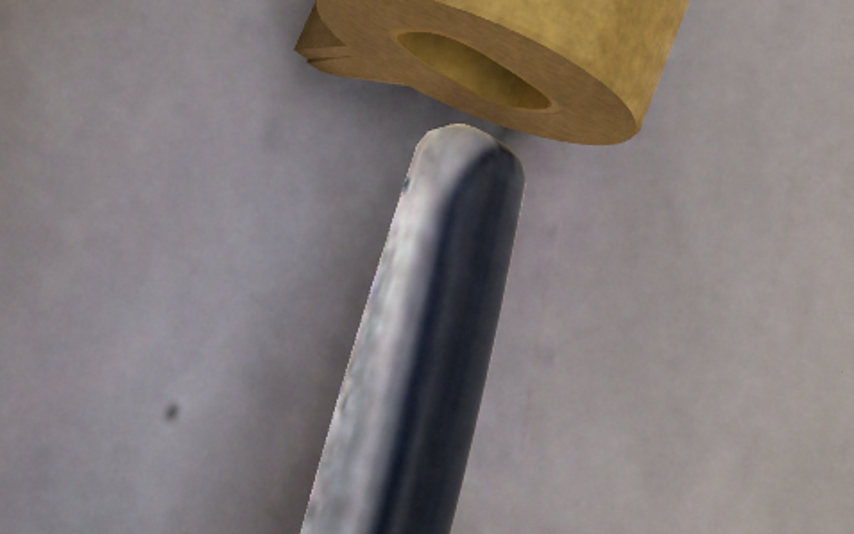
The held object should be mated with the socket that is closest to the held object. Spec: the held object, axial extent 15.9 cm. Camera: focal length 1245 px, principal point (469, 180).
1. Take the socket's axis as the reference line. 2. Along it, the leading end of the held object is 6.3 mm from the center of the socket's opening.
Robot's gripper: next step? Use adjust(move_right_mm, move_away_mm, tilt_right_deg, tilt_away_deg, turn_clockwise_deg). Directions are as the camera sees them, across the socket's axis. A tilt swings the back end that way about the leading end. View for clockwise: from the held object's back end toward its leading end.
adjust(-3.1, 0.2, -7, 9, 0)
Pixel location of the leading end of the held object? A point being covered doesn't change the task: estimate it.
(479, 135)
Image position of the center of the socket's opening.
(474, 71)
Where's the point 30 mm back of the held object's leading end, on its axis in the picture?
(406, 412)
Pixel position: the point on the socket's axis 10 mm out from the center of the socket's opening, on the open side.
(439, 156)
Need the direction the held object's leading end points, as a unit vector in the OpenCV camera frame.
[0.24, -0.91, 0.33]
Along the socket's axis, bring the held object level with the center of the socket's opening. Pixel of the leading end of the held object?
(501, 82)
